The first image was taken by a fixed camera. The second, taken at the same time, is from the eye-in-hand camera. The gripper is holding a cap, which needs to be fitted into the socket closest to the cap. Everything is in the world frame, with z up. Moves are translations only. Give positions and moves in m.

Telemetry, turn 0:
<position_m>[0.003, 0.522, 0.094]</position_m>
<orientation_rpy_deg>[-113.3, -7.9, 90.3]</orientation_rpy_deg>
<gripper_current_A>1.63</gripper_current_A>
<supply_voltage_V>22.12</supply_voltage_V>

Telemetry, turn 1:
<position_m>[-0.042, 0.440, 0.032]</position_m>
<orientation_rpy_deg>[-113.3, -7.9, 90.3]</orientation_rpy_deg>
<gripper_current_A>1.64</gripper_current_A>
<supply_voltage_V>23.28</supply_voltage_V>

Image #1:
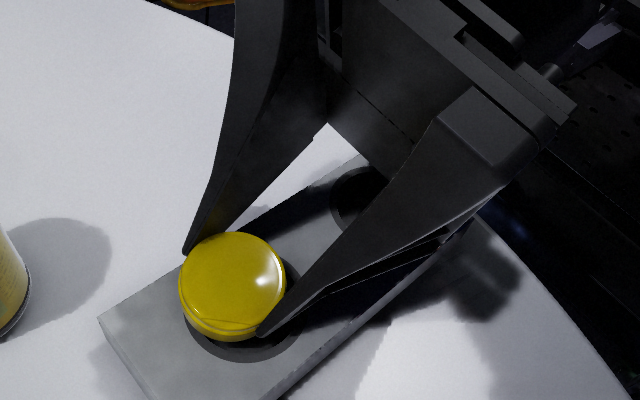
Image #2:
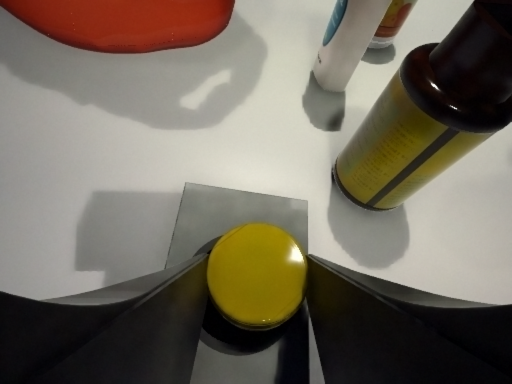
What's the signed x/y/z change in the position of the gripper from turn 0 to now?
[-0.045, -0.082, -0.062]
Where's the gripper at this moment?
[-0.042, 0.440, 0.032]
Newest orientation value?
[-113.3, -7.9, 90.3]
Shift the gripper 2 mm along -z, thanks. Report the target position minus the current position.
[0.000, 0.000, -0.002]
